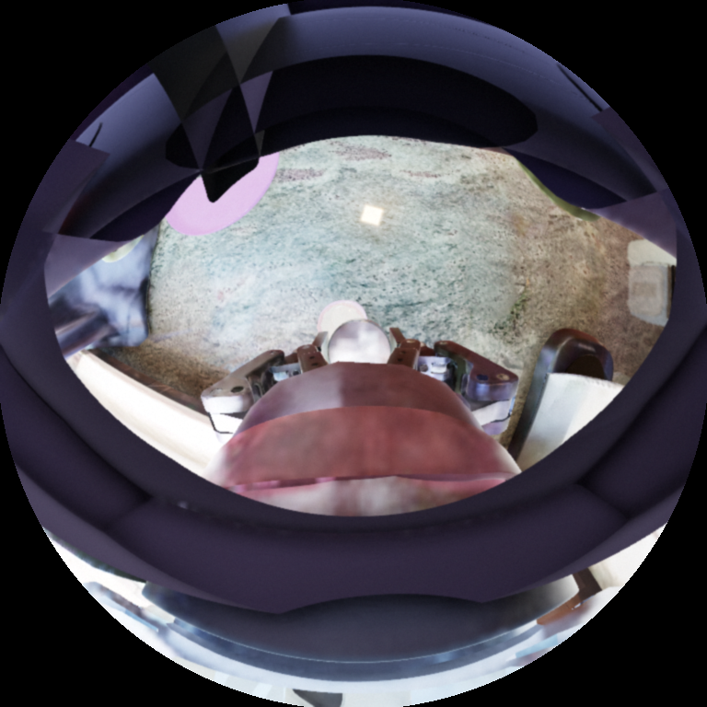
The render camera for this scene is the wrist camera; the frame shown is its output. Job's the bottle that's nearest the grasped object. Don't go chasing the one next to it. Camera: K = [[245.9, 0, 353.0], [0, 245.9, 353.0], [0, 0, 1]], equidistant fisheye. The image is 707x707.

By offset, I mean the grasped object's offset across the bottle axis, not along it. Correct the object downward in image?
No
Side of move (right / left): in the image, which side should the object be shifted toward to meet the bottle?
Left
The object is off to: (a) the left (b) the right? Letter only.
b
